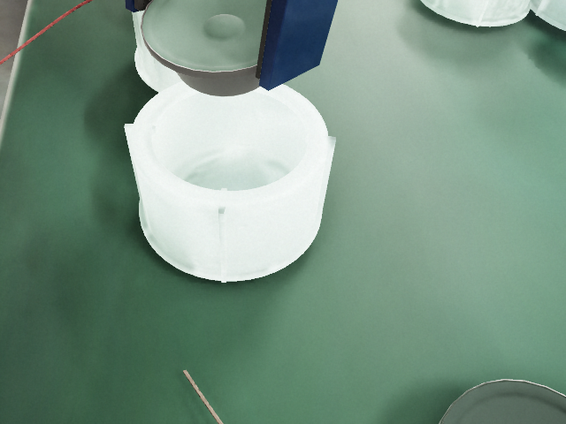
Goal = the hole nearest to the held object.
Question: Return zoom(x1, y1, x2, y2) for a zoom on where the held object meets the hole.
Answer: zoom(40, 0, 380, 340)
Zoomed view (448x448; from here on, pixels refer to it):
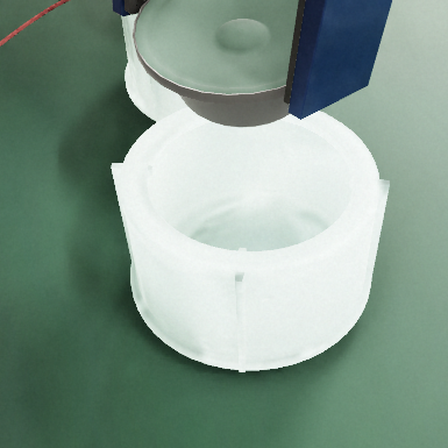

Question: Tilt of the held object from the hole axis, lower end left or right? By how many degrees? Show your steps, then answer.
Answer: Lower end at (247, 87)
10 mm back along its center line: (243, 55)
If it were straight, that would be at (246, 53)
The difference has a component of 3.0 px left
At about 3.98 px/mm, that's 3.0 / 3.98 = 0.8 mm
Its rear end leans asin(0.8 / 10) = 5° that way, so its lower end points right
Final answer: Right, 5°

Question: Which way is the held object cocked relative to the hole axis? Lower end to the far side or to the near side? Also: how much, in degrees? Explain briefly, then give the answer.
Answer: If it were straight, the held object would be seen about 54° from end-on
It's seen about 50° from end-on
Its rear end leans 54 - 50 = 4° to the near side, so its lower end points to the far side
Final answer: Far side, 4°

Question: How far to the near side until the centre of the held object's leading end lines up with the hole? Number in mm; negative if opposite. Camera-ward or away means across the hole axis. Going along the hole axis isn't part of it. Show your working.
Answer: Lower end at (247, 87), hole at (251, 173)
Gap along the axis ≈ 4.1 mm
Pushed straight in, it lands at (247, 99)
Its miss has a component of 73.0 px to the far side
Scale that way ≈ 2.53 px/mm
Offset = 73.0 / 2.53 = 28.9 mm
Final answer: 28.9
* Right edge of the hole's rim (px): (353, 172)
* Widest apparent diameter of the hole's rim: 206 px
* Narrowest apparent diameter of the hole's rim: 139 px
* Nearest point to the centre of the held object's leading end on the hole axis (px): (251, 160)
